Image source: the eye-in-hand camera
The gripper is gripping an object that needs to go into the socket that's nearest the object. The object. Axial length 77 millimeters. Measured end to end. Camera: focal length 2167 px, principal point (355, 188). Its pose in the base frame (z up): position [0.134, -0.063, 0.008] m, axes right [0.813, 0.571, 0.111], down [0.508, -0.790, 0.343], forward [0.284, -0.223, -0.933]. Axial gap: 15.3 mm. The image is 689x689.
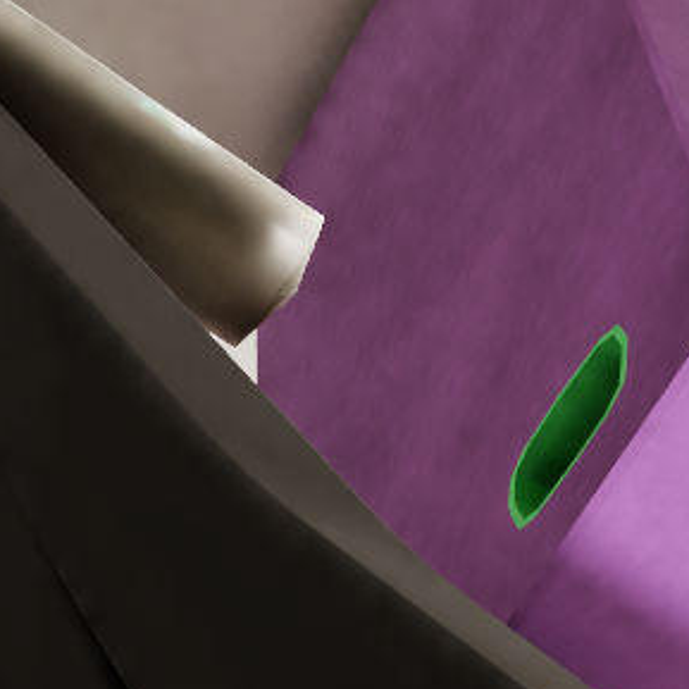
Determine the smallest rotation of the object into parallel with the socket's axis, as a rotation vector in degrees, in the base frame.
[-2, 11, 6]
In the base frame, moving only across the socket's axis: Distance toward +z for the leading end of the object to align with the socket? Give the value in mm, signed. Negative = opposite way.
-0.4
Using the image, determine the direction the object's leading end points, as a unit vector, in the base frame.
[0.98, 0.03, 0.18]
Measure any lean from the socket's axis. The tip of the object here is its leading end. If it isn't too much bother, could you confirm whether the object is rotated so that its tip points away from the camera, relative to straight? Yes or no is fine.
No
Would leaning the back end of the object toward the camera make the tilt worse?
No
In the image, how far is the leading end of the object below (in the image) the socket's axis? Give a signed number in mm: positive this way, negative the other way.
-0.9
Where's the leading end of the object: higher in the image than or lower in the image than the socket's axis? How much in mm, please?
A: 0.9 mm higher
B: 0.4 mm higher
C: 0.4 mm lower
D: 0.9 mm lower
A
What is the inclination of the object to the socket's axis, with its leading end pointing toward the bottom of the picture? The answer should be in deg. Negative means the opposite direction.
+9.2
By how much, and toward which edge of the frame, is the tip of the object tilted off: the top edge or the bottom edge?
9.2° toward the bottom edge
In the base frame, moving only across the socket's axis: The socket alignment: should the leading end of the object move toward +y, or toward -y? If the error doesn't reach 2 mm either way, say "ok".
ok
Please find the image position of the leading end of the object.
(295, 292)
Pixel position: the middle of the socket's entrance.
(567, 427)
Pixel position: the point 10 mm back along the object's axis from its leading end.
(111, 177)
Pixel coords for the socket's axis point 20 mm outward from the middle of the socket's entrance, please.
(192, 269)
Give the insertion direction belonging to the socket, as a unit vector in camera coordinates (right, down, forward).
[0.89, 0.39, 0.25]
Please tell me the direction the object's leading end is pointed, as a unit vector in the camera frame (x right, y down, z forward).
[0.84, 0.53, 0.10]
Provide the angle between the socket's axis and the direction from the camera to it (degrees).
68.0°
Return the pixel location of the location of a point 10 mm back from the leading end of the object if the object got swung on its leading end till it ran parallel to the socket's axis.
(97, 208)
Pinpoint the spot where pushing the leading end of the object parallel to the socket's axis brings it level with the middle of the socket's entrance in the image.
(579, 412)
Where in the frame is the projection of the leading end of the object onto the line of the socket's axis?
(284, 308)
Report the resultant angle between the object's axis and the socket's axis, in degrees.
12.3°
